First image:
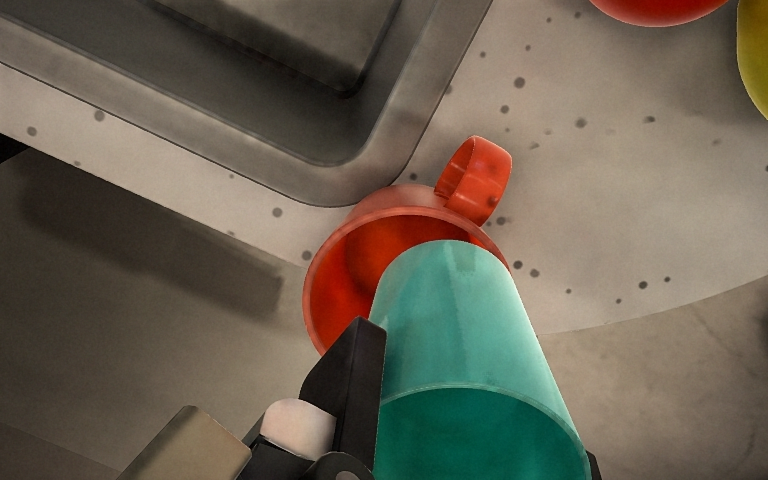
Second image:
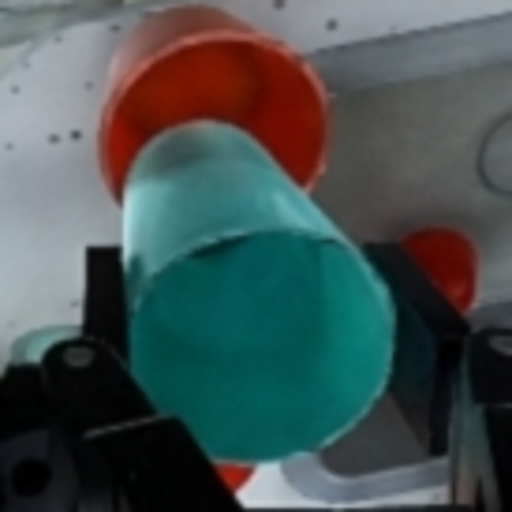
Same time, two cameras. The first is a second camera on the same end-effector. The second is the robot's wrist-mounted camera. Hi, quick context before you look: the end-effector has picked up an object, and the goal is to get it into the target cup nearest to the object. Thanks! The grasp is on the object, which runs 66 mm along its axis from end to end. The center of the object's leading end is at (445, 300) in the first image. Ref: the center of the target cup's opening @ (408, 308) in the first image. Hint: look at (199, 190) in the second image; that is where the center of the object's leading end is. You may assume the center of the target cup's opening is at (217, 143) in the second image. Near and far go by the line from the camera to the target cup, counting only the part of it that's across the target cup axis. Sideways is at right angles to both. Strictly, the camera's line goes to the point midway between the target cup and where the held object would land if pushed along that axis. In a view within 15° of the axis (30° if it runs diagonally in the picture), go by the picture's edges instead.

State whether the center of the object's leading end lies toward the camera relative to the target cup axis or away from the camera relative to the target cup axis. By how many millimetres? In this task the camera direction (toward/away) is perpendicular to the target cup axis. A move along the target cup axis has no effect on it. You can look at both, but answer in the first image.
4.4 mm toward
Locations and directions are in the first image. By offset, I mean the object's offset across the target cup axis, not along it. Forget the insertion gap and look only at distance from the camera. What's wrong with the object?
Too close to the camera.
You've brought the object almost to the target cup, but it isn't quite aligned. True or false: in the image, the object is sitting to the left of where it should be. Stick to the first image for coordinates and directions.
False
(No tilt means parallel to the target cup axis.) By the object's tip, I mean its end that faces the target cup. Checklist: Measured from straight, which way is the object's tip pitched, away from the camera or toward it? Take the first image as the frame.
The tip is pitched 5° toward the camera.
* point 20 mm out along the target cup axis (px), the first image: (408, 345)
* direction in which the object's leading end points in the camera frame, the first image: [0.05, -0.46, 0.89]
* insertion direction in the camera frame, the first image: [0.03, -0.37, 0.93]
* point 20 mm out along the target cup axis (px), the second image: (235, 184)
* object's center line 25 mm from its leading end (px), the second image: (217, 238)
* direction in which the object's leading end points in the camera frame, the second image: [-0.05, -0.33, 0.94]
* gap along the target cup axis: 5.1 mm
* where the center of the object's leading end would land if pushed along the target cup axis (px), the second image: (195, 179)
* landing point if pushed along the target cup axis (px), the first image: (444, 291)
